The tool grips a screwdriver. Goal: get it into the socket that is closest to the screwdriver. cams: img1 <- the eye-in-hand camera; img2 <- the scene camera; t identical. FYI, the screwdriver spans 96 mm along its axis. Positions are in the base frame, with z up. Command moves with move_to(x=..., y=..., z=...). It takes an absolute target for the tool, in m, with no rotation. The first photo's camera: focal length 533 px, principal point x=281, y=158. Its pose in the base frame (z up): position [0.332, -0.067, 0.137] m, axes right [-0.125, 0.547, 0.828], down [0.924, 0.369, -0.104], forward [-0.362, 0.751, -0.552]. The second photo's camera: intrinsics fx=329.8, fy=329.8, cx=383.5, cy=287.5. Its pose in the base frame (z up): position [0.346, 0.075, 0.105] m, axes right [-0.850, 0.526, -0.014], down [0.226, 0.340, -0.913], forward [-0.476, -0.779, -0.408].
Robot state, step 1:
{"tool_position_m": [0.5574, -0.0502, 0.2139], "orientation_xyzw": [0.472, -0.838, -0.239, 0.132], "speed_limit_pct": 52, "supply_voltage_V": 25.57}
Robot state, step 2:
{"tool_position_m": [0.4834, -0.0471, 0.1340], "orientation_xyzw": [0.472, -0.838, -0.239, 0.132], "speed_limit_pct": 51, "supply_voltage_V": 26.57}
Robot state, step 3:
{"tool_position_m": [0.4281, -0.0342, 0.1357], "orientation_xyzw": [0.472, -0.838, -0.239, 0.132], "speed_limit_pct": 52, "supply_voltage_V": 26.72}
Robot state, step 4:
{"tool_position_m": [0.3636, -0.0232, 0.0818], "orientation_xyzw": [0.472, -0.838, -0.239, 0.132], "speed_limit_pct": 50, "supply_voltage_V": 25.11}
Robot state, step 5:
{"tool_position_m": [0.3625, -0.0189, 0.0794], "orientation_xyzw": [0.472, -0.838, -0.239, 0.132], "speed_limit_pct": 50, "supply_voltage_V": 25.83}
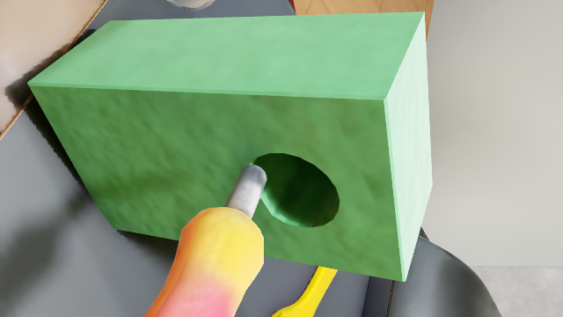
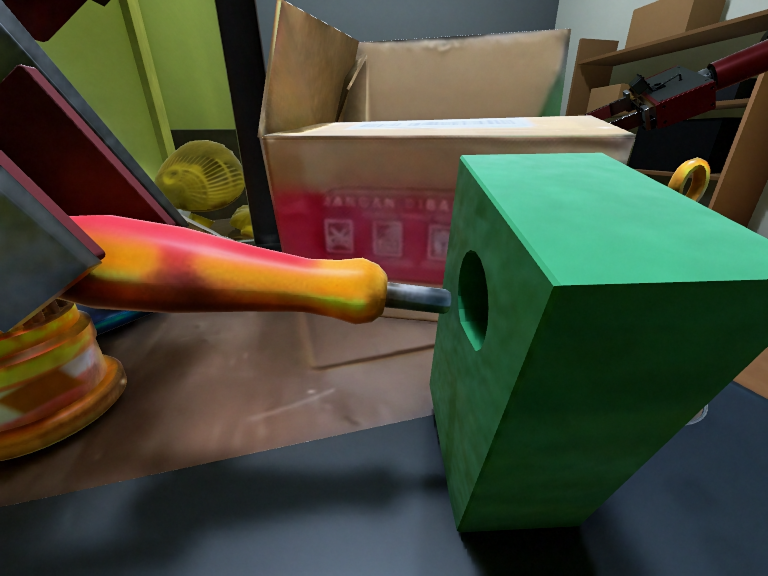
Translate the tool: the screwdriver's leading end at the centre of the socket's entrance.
move_to(x=0.3639, y=-0.0101, z=0.0837)
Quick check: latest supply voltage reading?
25.83 V
